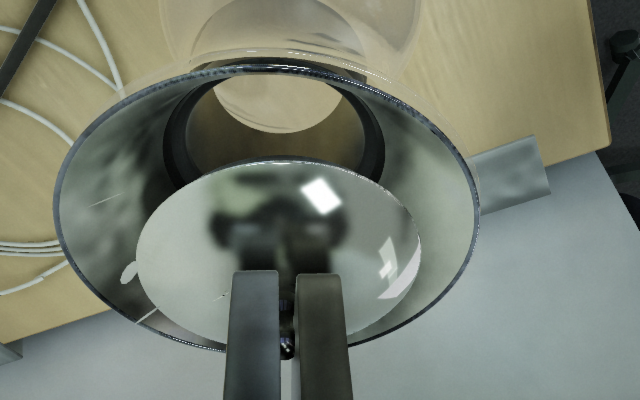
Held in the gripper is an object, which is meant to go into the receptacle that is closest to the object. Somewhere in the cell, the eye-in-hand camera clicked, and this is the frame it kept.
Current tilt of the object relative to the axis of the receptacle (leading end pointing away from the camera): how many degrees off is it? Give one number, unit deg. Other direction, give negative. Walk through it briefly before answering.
If it were straight, the object would be seen about 48° from end-on
It's seen about 47° from end-on
Its back end leans 48 - 47 = 1° toward the camera, so its leading end points away from the camera
So: 1
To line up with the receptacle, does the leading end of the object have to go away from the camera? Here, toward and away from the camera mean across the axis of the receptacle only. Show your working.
Leading end at [280, 241], receptacle at [273, 246]
Gap along the axis ≈ 2.3 mm
Pushed straight in, it lands at [281, 232]
Its miss has a component of 14.5 px toward the camera
Scale that way ≈ 3.44 px/mm
Offset = 14.5 / 3.44 = 4.2 mm
So: yes
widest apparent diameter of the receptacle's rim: 407 px
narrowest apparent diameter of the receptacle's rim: 278 px
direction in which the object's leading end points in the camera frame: [-0.08, -0.68, 0.73]
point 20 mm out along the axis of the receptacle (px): [268, 333]
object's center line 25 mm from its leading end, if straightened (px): [274, 358]
